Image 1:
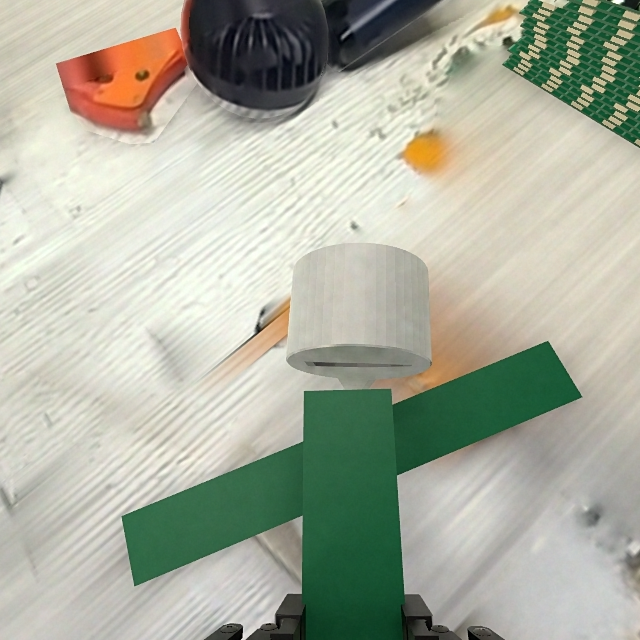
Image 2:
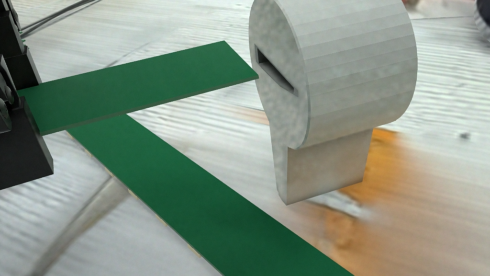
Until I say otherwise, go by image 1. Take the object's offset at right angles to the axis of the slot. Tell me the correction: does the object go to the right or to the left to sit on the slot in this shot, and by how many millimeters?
To the right, 3.5 millimeters

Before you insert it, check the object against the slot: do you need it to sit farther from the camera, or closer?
Farther

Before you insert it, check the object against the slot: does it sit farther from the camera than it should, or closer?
Closer

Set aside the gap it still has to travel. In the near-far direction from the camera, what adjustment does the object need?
Move it farther from the camera.

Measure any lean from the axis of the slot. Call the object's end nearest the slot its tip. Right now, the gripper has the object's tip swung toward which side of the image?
Left
